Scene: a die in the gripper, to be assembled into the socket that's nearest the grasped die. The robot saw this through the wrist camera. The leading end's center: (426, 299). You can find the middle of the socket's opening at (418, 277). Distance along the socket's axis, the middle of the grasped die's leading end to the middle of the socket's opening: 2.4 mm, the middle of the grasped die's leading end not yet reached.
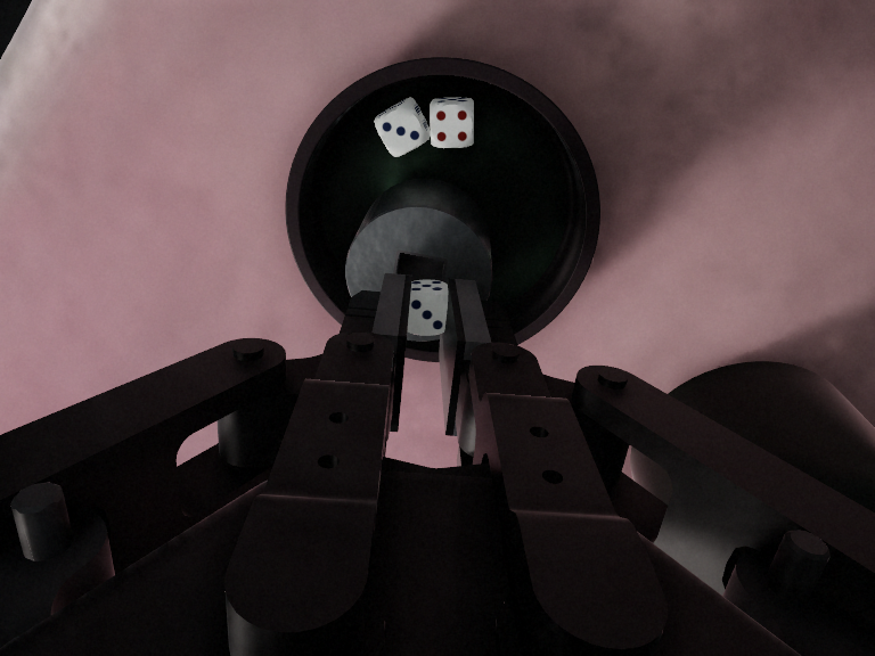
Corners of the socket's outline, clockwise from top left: (399, 252), (445, 261), (436, 302), (392, 294)
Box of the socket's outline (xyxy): [392, 252, 445, 302]
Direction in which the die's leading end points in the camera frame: [-0.03, -0.37, 0.93]
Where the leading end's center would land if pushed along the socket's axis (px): (427, 295)

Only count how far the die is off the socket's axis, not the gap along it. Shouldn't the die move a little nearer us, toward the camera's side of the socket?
Yes

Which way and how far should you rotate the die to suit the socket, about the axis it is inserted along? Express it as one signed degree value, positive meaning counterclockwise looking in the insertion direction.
-10.8°

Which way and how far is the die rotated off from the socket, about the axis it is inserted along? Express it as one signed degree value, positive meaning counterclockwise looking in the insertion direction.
+10.8°

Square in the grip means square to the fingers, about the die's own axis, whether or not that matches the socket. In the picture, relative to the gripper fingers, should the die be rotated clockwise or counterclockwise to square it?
It should be rotated clockwise.

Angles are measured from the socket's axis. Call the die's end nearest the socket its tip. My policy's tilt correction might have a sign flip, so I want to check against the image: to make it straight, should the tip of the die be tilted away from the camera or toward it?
The tip should be tilted toward the camera.

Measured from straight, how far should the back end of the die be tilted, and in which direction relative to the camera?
7.2°, away from the camera
